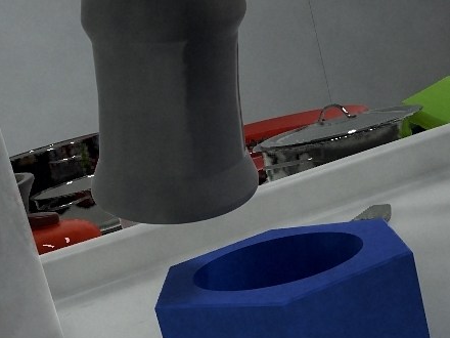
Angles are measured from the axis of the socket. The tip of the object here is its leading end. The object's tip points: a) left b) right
a
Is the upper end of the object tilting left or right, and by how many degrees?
Right, 11 degrees
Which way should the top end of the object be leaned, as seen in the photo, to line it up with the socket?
Left
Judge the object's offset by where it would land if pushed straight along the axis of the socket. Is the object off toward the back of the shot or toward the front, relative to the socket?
Toward the back
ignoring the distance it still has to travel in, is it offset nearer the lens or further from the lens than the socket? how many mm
further from the lens, 4 mm
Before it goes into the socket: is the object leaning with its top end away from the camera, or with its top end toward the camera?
toward
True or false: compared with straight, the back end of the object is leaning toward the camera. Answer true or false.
true
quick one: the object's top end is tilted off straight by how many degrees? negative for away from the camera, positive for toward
+17°
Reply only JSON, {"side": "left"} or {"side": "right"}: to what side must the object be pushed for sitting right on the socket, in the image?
{"side": "right"}
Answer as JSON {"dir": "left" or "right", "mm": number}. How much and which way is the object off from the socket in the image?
{"dir": "left", "mm": 21}
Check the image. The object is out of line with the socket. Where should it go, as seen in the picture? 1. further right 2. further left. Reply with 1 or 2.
1
